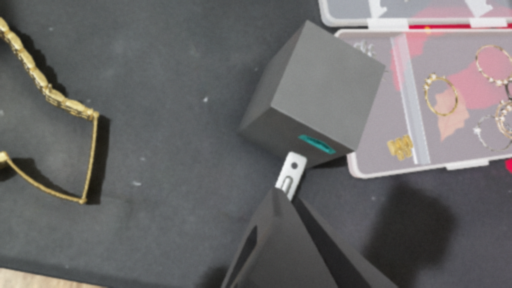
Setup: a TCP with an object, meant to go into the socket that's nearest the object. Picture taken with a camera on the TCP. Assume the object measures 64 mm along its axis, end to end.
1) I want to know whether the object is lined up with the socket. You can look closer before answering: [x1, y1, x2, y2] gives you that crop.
[250, 100, 350, 200]
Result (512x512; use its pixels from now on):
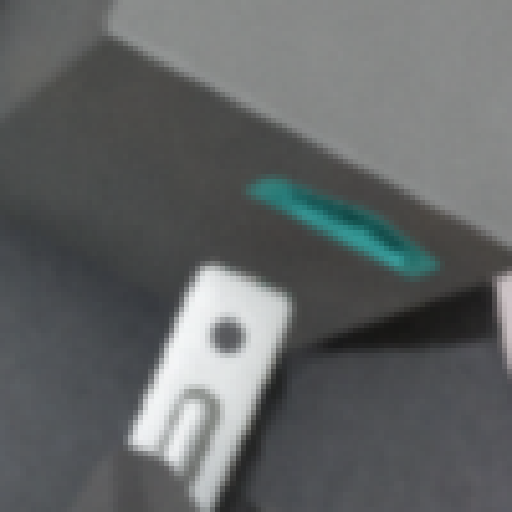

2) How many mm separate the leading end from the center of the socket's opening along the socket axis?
6.0 mm

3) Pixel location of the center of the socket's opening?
(350, 225)

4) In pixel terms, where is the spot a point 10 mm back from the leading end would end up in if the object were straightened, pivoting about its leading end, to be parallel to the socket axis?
(195, 417)

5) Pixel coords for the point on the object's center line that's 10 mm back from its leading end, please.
(192, 420)

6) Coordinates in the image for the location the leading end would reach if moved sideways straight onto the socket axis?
(319, 306)

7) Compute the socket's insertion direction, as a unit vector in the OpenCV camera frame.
[0.38, -0.87, 0.31]

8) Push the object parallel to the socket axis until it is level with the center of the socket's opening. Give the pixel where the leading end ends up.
(281, 197)

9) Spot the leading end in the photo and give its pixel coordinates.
(249, 278)

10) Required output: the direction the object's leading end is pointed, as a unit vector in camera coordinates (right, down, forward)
[0.38, -0.91, 0.18]

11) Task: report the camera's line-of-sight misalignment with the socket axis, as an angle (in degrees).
69°

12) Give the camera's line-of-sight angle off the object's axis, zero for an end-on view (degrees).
79°

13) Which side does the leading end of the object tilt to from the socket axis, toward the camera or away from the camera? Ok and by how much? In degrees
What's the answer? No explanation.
Toward, 8°

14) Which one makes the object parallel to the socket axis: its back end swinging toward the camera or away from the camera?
Toward
